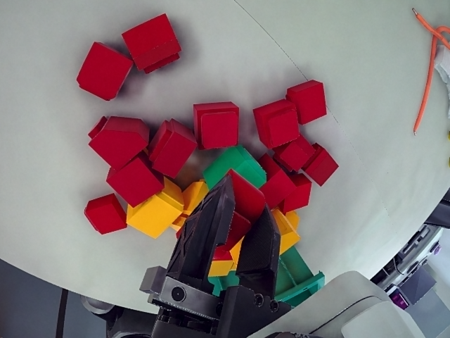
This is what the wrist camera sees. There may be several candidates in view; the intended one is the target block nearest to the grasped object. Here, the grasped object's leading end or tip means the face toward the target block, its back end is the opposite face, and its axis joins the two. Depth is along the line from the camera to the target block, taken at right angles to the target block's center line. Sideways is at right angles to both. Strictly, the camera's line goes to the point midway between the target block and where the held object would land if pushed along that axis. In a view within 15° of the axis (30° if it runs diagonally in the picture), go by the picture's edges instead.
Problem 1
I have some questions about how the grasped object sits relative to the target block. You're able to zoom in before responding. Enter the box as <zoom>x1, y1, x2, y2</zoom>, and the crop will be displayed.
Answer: <zoom>120, 130, 300, 310</zoom>
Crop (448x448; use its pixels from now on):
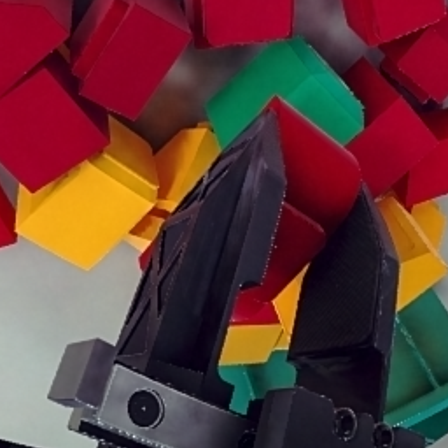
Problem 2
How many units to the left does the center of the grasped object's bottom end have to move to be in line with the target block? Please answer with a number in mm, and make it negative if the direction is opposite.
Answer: -23.7
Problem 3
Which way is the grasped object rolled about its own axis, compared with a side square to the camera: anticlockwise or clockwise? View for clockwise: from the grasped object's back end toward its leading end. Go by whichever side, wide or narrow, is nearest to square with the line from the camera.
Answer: anticlockwise
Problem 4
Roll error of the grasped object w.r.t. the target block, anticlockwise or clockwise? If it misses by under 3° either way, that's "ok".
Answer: anticlockwise
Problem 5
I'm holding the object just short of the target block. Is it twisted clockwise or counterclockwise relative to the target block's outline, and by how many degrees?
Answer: Counterclockwise, 6 degrees.
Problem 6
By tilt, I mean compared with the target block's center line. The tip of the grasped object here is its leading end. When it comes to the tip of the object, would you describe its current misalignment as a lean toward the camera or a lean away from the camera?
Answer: Away
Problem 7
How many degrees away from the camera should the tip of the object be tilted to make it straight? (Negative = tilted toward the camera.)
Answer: -13°
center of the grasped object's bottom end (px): [245, 207]
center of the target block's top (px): [297, 139]
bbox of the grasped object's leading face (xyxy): [137, 93, 352, 302]
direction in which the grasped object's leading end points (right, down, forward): [-0.22, -0.31, 0.93]
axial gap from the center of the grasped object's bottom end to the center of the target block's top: 22.3 mm
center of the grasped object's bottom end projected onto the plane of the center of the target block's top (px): [227, 162]
